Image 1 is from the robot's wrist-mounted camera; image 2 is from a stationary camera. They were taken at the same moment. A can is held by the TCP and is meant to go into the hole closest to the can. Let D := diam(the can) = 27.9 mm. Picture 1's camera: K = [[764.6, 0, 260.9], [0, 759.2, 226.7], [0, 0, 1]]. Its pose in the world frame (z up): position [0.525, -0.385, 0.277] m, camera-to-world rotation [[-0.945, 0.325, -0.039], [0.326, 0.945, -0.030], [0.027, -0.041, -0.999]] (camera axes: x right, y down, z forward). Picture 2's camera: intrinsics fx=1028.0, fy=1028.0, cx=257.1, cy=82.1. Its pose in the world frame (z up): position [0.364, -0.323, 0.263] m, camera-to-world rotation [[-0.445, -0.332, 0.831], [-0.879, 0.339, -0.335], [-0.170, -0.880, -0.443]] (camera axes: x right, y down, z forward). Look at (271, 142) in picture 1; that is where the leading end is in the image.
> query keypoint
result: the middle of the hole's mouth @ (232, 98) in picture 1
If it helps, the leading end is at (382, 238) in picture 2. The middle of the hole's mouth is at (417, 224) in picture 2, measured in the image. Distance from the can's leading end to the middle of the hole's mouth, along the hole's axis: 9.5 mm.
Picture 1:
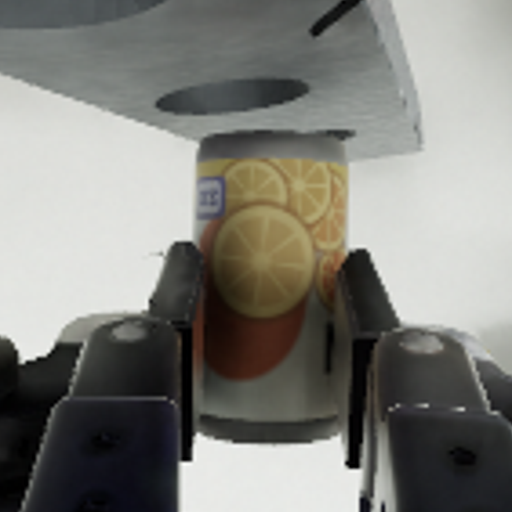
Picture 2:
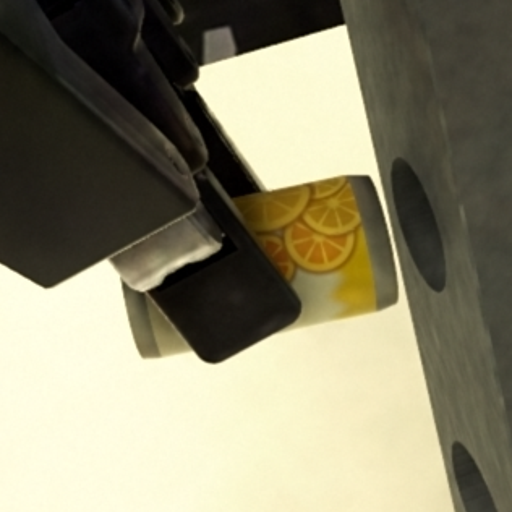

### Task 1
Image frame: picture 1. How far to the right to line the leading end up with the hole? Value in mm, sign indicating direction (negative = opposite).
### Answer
-6.1
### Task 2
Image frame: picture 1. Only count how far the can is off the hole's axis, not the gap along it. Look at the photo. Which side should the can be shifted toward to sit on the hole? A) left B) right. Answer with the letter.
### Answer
A
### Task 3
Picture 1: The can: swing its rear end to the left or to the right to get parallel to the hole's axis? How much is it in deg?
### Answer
8° right
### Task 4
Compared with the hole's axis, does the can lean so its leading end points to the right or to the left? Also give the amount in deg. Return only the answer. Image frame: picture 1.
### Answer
8° right
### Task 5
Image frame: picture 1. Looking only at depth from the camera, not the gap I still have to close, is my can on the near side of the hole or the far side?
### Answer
It's on the near side.
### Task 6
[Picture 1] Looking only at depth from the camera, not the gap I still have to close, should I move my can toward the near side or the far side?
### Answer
Toward the far side.
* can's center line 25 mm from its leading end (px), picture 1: (269, 281)
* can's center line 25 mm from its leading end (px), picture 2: (259, 264)
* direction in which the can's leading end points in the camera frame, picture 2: [0.98, -0.20, 0.03]
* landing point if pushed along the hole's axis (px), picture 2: (426, 225)
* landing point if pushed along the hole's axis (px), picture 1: (265, 90)
